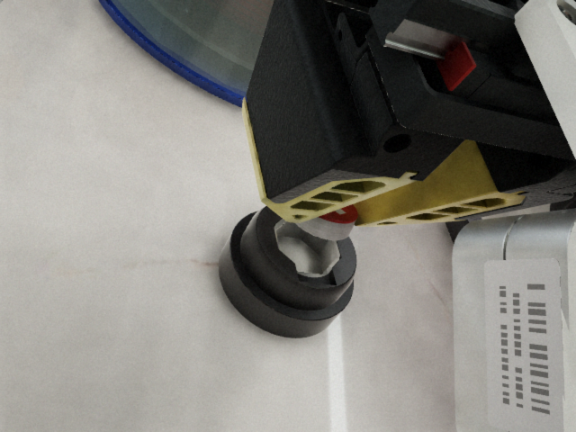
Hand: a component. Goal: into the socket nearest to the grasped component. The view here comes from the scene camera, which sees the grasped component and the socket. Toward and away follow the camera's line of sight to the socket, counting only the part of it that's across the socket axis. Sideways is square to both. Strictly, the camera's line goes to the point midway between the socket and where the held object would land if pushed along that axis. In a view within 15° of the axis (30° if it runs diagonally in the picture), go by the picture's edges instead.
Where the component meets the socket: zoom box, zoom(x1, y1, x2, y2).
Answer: zoom(230, 170, 380, 320)
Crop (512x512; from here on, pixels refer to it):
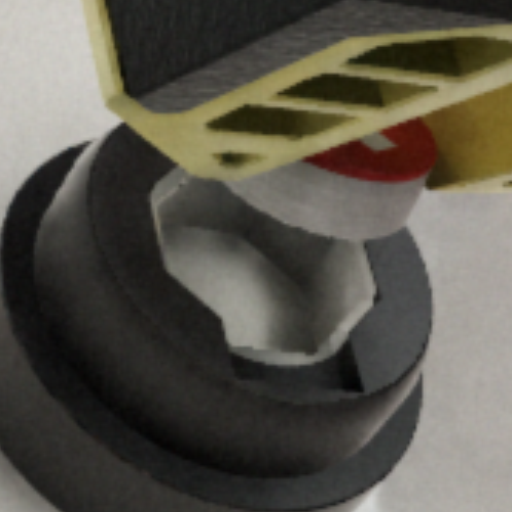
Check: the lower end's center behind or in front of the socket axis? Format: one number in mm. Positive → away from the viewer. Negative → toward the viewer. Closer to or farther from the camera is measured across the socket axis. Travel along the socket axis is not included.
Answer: -4.6
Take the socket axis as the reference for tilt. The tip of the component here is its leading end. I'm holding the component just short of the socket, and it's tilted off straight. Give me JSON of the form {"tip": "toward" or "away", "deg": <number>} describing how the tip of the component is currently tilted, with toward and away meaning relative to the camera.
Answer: {"tip": "toward", "deg": 12}
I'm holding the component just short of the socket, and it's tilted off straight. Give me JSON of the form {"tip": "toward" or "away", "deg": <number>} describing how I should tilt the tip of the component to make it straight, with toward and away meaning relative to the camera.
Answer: {"tip": "away", "deg": 12}
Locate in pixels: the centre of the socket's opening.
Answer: (269,257)
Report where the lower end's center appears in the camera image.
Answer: (305,177)
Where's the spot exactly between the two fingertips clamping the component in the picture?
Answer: (307,137)
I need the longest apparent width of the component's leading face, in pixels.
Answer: 221 px
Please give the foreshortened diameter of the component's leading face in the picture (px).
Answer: 98 px
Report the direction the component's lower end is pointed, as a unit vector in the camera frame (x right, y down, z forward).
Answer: [-0.33, 0.83, 0.46]
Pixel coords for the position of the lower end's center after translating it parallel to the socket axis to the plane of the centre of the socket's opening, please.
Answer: (238,271)
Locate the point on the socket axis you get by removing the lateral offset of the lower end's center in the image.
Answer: (337,164)
